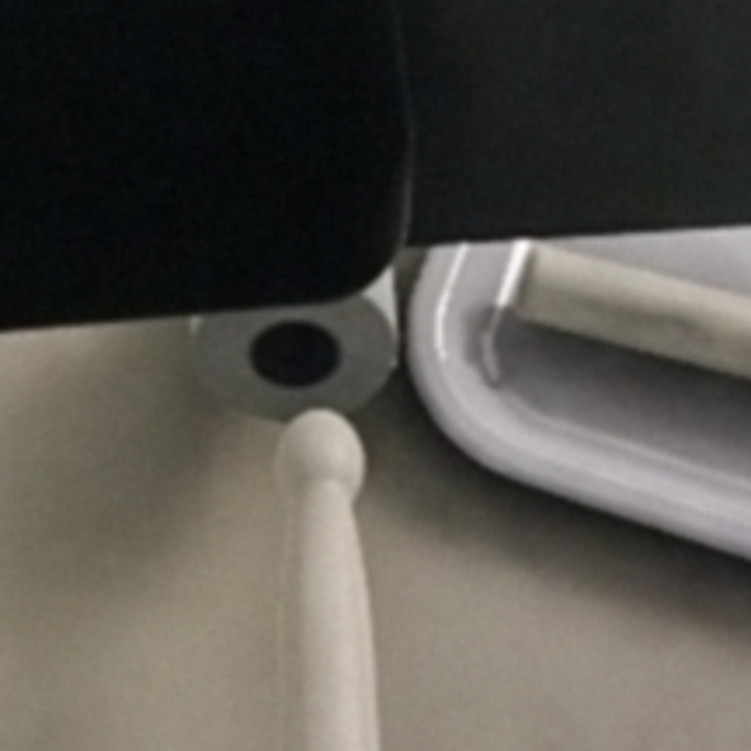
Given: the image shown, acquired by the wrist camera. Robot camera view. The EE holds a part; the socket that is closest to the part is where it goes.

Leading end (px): (318, 418)
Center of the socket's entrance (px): (295, 355)
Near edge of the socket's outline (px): (293, 322)
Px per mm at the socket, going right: 5.7

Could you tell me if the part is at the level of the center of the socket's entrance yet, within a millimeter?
No
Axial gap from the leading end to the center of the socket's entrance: 0.0145 m
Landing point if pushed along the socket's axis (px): (315, 355)

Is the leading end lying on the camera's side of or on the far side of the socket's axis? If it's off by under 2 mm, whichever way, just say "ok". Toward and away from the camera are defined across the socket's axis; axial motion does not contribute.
ok
